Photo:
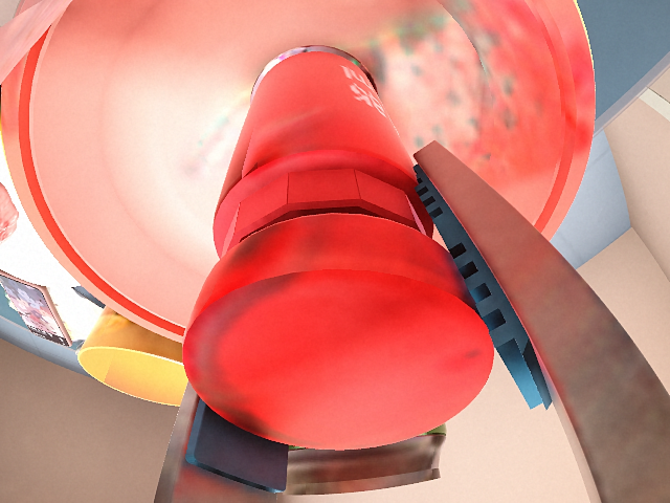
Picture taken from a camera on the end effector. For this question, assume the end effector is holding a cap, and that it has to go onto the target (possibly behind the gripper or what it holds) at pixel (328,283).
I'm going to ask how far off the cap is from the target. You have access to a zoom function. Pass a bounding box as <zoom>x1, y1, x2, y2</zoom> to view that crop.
<zoom>130, 123, 510, 503</zoom>
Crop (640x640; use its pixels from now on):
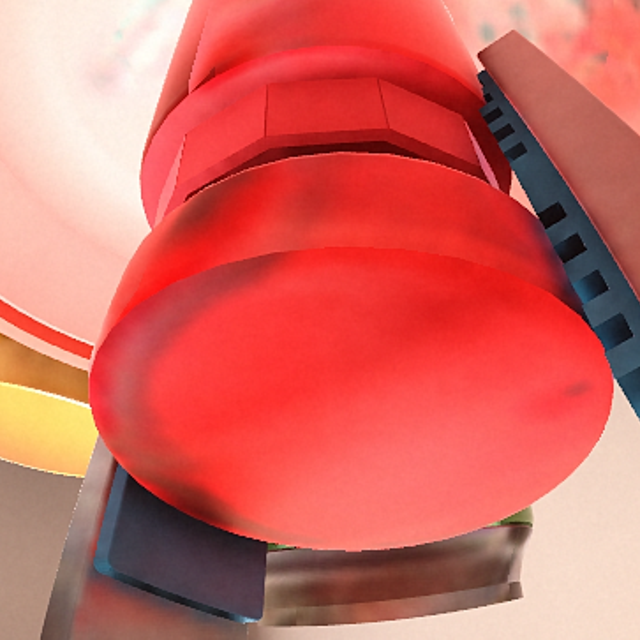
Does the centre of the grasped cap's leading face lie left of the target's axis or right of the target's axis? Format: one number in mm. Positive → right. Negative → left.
0.9
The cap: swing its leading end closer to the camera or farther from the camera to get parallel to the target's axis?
Closer
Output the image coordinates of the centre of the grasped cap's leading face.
(350, 359)
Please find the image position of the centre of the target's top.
(334, 270)
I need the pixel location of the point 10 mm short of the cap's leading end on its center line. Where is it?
(351, 442)
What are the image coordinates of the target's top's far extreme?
(342, 353)
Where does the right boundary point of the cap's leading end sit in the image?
(575, 342)
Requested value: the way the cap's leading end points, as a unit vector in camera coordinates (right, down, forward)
[0.00, -0.56, 0.83]
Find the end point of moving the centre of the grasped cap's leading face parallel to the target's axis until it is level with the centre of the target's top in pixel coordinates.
(342, 268)
